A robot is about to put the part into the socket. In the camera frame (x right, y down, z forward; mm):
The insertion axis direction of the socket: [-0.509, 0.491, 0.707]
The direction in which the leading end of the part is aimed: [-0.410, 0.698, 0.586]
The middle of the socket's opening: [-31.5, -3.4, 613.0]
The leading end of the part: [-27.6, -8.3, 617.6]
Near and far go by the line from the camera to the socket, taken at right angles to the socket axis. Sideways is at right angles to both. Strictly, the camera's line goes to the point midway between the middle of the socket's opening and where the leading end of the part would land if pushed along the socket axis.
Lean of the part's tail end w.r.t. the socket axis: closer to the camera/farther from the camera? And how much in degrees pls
farther, 9°
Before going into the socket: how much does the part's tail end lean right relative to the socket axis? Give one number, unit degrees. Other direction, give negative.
-12
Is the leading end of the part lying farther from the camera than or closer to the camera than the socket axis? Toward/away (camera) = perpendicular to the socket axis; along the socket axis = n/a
farther
